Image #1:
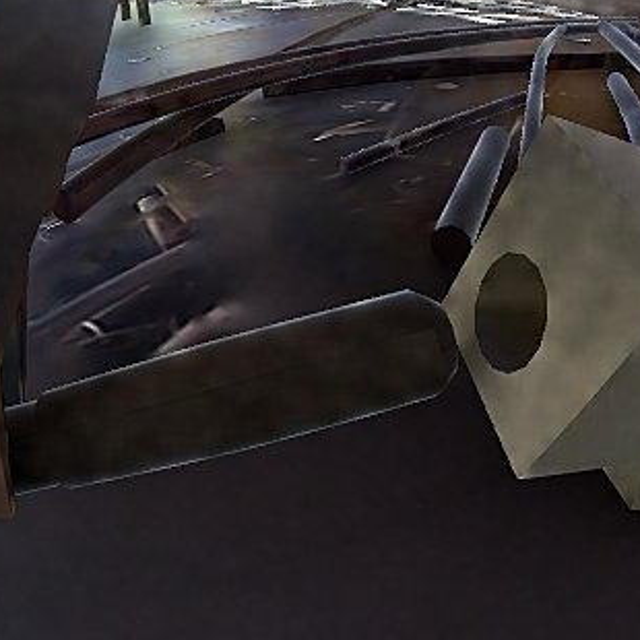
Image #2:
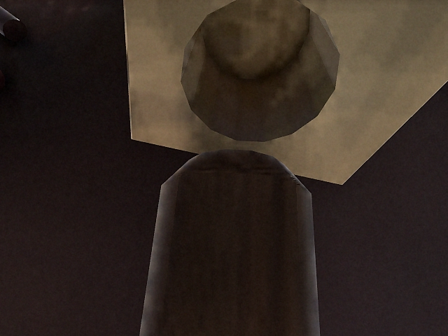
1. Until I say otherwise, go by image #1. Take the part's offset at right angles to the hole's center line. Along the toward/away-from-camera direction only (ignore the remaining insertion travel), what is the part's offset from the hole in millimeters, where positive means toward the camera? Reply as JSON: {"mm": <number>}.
{"mm": -9}
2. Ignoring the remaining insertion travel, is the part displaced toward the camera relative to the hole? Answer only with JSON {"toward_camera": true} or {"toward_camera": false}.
{"toward_camera": false}
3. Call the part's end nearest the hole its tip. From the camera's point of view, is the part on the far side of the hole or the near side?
The far side
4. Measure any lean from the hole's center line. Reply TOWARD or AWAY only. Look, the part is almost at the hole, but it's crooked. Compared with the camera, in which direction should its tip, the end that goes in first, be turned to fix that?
AWAY
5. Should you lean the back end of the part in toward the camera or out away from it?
toward
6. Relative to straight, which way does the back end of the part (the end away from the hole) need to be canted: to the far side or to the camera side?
Camera side
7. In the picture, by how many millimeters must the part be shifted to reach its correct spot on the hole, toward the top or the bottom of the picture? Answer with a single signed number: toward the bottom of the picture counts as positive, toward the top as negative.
-8 mm
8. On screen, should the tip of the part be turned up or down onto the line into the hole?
down
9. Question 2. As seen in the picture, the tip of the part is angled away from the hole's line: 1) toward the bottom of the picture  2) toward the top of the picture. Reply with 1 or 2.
2
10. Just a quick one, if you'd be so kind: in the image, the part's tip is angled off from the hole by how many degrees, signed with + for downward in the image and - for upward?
-18°
